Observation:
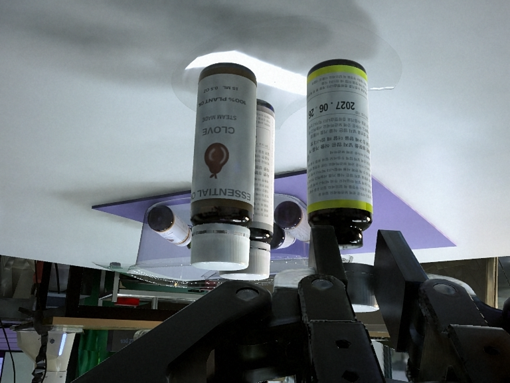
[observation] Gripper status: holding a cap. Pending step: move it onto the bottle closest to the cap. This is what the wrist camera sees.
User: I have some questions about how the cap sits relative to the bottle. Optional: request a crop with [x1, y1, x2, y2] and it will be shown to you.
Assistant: [280, 220, 390, 330]
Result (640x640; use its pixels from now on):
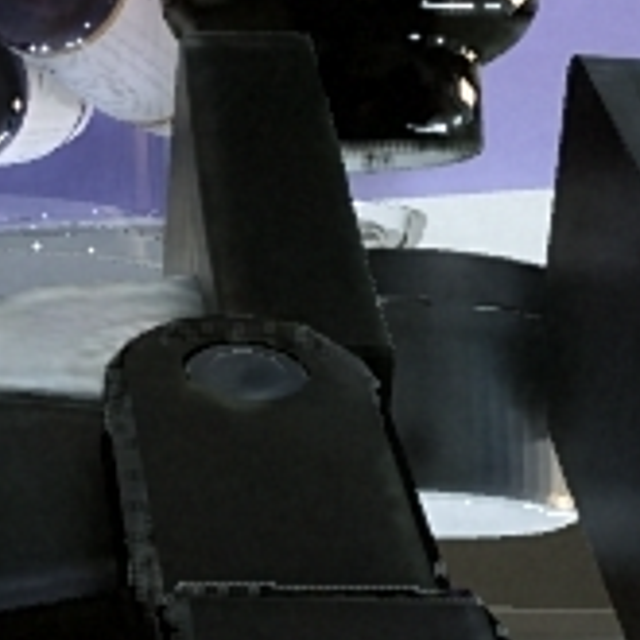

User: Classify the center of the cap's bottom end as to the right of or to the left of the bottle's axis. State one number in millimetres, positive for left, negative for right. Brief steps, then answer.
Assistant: Leading end at [395, 282], bottle at [351, 150]
Gap along the axis ≈ 8.4 mm
Pushed straight on, it lands at [392, 144]
Its miss has a component of 41.0 px right
Scale that way ≈ 16.6 px/mm
Offset = 41.0 / 16.6 = 2.5 mm
Final answer: -2.5

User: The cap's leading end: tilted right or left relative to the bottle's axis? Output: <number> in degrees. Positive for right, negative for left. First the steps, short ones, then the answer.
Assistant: Leading end at [395, 282]
10 mm back along its center line: [396, 450]
If it were straight, that would be at [400, 451]
The difference has a component of 4.0 px left
At about 17.25 px/mm, that's 4.0 / 17.25 = 0.2 mm
Its back end leans asin(0.2 / 10) = 1° that way, so its leading end points right
Final answer: 1

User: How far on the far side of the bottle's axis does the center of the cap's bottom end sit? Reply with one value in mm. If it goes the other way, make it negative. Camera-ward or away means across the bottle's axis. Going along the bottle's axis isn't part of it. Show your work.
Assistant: Leading end at [395, 282], bottle at [351, 150]
Gap along the axis ≈ 8.4 mm
Pushed straight on, it lands at [392, 144]
Its miss has a component of 5.9 px to the near side
Scale that way ≈ 3.03 px/mm
Offset = 5.9 / 3.03 = 1.9 mm
Final answer: -1.9

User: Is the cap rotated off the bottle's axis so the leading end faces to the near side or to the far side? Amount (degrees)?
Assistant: 3° to the far side

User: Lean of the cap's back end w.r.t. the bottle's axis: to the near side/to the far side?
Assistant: Near side
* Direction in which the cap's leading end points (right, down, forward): [0.06, -0.94, 0.33]
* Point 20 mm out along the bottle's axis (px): [358, 481]
